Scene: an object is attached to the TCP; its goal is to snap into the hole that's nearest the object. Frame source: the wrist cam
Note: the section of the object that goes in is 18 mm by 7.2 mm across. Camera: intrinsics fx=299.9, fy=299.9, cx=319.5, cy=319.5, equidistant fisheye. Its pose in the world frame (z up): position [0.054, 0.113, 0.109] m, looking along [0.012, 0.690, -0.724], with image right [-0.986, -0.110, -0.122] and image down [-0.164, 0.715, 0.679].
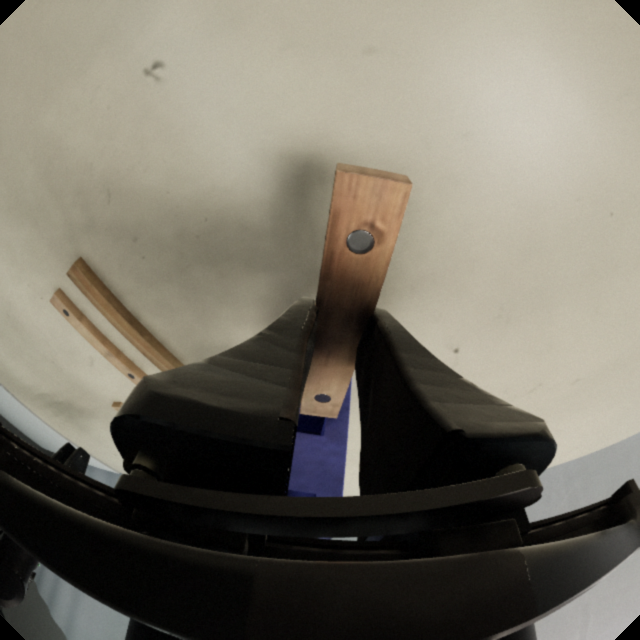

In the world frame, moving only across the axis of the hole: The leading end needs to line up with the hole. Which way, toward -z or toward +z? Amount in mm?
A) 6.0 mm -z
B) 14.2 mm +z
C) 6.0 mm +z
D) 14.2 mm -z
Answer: C
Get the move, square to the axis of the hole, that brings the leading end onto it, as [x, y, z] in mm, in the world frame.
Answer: [7.6, 0.0, 6.0]
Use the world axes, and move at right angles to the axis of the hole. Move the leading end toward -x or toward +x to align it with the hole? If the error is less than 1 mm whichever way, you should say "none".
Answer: +x
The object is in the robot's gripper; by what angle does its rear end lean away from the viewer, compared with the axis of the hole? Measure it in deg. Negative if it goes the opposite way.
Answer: -0.2
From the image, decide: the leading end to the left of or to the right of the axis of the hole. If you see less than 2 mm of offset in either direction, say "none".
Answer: right
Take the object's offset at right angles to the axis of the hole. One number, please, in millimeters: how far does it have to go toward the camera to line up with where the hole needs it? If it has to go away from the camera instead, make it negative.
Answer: +6.1 mm
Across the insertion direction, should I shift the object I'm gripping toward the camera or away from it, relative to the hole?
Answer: I should shift it toward the camera.
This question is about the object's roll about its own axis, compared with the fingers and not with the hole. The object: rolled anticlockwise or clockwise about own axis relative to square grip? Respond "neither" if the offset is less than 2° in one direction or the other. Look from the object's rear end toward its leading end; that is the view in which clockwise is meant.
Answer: neither
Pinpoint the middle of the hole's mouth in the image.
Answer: (300, 420)
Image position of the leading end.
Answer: (318, 409)
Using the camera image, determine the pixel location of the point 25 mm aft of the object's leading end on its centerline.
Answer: (325, 381)
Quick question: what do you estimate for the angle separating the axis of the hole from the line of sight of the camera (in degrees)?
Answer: 26.9
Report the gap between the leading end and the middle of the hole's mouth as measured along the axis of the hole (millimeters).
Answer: 2.1
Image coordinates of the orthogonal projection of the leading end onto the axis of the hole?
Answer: (301, 418)
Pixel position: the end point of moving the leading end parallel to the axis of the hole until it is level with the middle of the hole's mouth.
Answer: (318, 412)
